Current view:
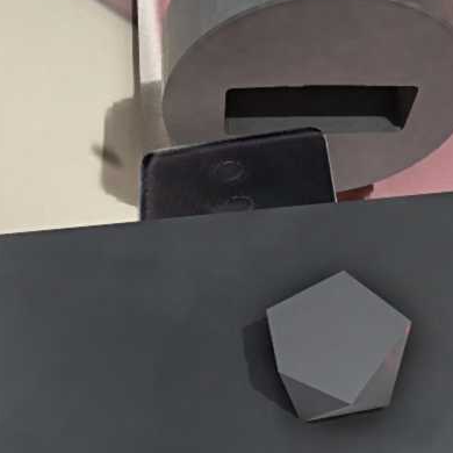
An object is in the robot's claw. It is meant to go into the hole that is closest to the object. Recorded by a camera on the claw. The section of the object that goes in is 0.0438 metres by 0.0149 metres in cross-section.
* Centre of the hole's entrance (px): (319,110)
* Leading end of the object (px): (235,156)
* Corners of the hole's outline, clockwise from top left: (225,86), (420,83), (404,132), (223,135)
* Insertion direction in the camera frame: [-0.06, -0.87, 0.49]
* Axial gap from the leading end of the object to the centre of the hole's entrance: 17 mm
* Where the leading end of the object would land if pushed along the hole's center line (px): (231,100)
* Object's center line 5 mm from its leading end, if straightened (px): (236,173)
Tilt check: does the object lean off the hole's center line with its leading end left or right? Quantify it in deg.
1 degree left
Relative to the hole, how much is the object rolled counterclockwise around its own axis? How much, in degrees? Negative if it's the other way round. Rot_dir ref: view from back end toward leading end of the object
11
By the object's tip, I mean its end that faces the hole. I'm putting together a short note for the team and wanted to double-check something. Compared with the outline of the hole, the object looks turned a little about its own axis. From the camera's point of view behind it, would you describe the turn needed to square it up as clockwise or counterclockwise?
Clockwise
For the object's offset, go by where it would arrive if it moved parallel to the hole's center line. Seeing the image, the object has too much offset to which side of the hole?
The left
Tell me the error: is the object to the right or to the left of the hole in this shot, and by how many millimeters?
To the left, 22 millimeters
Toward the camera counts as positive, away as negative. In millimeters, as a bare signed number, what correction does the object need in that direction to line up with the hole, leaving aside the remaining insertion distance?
-7
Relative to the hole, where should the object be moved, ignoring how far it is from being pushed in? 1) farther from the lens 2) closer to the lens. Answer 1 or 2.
1
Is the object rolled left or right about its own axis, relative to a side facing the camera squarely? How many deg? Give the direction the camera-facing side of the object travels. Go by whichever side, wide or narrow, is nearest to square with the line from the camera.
6 degrees left
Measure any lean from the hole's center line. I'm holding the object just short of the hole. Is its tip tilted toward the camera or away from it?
Away from the camera.
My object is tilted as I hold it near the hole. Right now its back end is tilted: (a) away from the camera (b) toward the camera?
b
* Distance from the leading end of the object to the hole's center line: 23 mm
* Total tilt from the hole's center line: 6 degrees
